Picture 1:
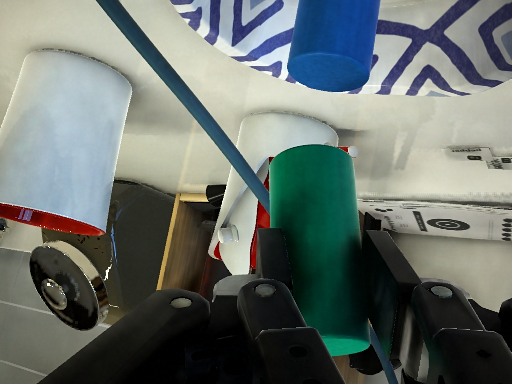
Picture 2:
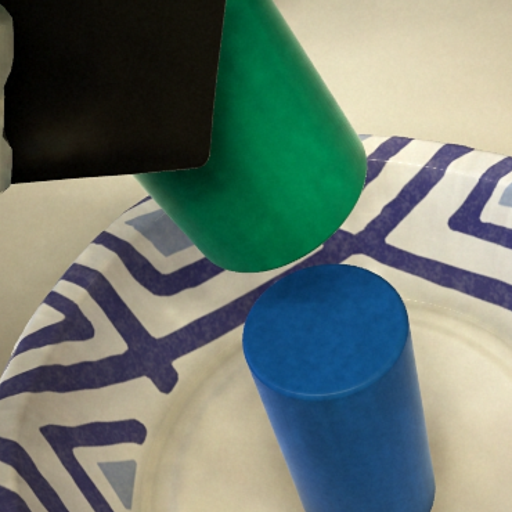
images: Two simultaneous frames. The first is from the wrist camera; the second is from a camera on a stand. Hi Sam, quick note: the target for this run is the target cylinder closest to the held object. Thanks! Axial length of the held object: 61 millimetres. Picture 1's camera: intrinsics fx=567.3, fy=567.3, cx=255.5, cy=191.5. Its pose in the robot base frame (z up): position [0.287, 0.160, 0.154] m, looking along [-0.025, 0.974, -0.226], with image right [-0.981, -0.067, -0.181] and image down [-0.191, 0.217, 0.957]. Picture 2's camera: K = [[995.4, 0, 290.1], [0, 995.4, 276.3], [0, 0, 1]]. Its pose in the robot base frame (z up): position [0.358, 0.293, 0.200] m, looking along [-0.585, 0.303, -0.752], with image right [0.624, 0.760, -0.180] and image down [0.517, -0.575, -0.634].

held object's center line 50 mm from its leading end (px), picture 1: (319, 311)
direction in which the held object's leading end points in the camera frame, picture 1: [-0.01, -0.90, 0.45]
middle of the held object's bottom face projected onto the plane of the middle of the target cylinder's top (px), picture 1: (326, 72)
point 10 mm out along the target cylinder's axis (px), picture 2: (314, 289)
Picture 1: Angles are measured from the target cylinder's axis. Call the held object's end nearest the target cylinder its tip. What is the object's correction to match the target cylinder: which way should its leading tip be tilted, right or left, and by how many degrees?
Right, 11 degrees
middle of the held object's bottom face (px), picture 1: (311, 164)
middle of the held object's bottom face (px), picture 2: (281, 196)
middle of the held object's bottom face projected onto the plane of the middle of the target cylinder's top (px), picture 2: (318, 333)
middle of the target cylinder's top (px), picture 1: (327, 75)
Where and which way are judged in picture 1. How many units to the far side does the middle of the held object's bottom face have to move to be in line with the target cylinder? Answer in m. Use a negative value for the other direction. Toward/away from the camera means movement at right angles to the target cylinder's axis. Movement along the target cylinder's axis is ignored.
0.0018
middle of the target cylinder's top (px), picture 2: (323, 325)
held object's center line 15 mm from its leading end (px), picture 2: (229, 128)
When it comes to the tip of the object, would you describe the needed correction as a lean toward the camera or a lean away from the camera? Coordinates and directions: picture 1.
Toward
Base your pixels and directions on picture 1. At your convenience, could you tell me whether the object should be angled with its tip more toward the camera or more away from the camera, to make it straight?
Toward
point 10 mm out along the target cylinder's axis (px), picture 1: (322, 101)
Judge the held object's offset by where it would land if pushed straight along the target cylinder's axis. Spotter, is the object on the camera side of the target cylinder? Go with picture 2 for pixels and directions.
Yes
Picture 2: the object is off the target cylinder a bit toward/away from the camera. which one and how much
toward, 1.4 mm
